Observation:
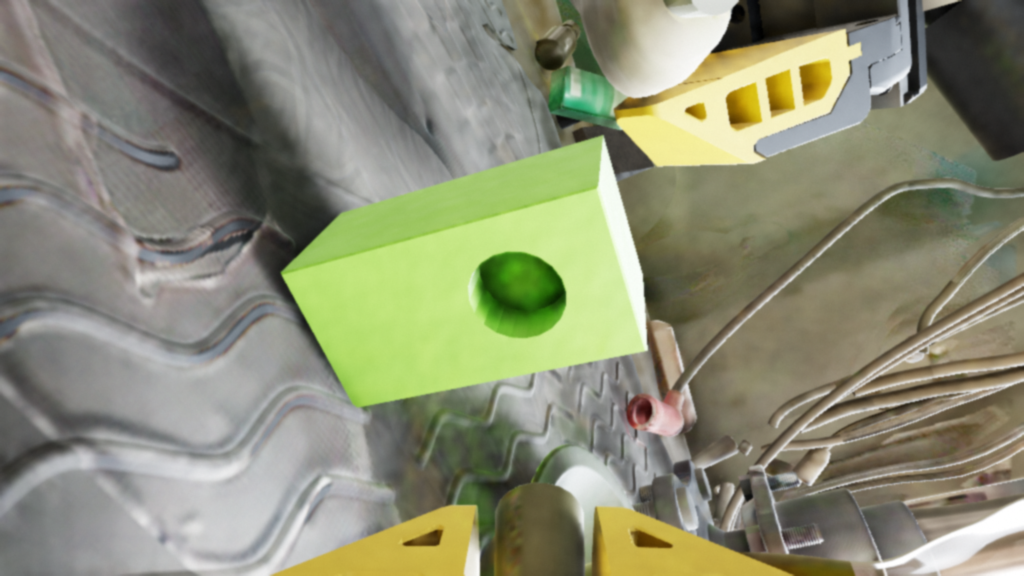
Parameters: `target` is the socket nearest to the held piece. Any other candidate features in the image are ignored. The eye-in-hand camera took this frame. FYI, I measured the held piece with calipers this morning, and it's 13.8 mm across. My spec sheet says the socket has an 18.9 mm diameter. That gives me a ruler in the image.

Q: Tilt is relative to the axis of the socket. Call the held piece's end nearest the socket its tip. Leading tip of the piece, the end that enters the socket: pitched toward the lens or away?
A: Away

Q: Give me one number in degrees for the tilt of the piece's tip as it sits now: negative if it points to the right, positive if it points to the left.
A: +6°

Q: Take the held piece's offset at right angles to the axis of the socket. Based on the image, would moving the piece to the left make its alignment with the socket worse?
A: No

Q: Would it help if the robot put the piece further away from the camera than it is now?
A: No

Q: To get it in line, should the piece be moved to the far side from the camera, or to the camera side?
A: To the camera side, 18.0 mm.

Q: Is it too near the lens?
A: No
